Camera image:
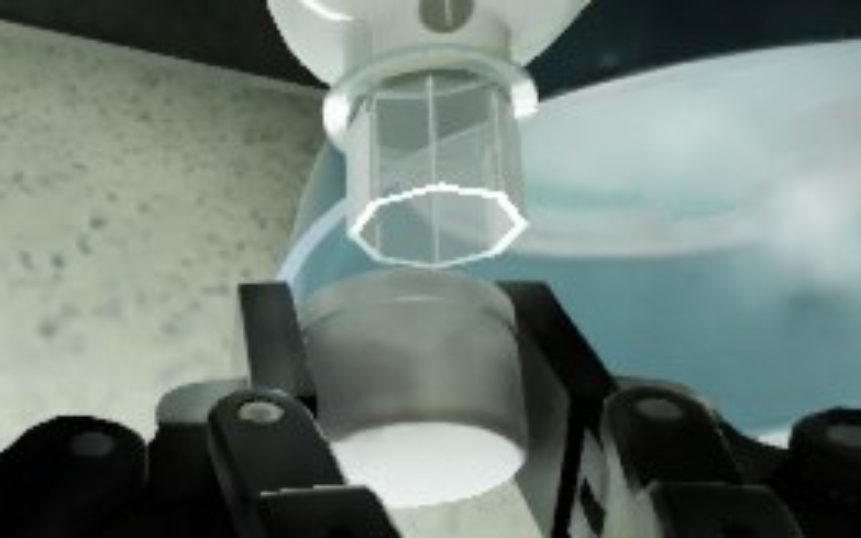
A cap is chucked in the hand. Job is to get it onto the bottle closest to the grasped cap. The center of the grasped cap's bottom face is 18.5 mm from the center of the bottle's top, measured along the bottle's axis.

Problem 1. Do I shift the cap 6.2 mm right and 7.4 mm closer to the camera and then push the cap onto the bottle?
No. That move goes the wrong way. Tilt the cap's tail end 2.6° left and 3.1° farther from the camera, pivoting on its leading end. Move the cap 6.2 mm right and 7.4 mm farther from the camera. Then slide it straight on.
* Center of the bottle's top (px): (436, 229)
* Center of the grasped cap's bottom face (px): (397, 322)
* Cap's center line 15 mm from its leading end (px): (407, 421)
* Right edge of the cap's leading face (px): (514, 312)
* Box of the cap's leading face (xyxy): [284, 266, 513, 371]
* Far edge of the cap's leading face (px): (402, 371)
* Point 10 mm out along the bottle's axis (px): (439, 289)
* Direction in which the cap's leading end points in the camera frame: [-0.01, -0.90, 0.45]
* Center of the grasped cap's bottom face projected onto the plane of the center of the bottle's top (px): (393, 208)
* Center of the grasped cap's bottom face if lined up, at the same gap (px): (442, 341)
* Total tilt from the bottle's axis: 4.1°
